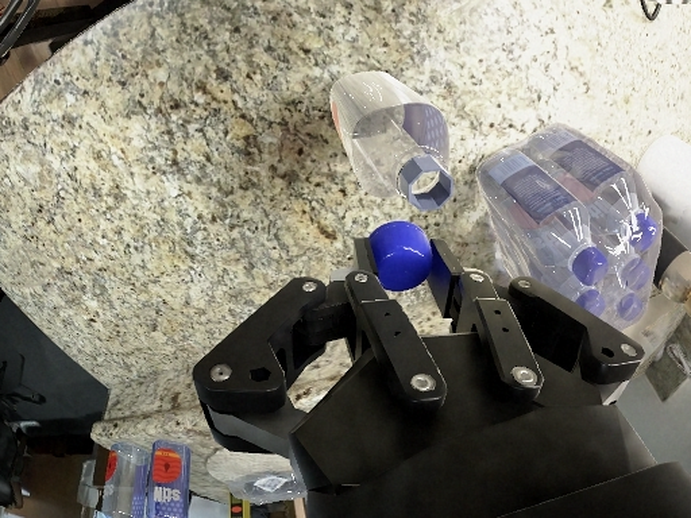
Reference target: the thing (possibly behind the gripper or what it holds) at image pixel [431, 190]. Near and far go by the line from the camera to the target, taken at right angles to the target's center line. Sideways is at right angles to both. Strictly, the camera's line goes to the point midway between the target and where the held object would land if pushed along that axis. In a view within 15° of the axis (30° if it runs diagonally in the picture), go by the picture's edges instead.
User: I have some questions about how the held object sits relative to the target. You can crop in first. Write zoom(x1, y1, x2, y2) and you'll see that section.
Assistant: zoom(280, 120, 470, 310)
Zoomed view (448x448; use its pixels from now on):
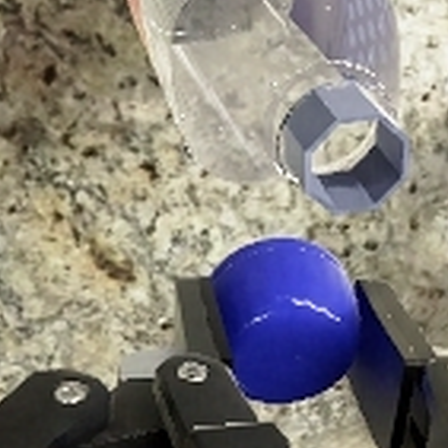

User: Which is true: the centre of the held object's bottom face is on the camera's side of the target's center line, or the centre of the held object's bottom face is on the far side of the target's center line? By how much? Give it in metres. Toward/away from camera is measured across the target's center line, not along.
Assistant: Far side, 0.005 m

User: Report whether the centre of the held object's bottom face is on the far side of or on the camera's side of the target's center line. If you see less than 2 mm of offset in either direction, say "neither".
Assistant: Far side

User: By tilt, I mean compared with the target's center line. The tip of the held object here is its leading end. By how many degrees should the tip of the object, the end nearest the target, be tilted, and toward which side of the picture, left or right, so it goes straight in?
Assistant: 7° to the left

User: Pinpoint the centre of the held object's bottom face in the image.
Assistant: [274, 293]

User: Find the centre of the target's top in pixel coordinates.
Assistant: [357, 166]

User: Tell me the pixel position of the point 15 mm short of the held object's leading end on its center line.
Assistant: [285, 341]

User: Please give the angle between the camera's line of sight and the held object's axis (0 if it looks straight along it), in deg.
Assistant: 41°

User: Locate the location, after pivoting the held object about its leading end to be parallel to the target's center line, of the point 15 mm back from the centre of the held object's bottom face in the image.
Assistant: [293, 338]

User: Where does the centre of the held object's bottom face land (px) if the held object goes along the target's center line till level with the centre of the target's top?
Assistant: [254, 246]
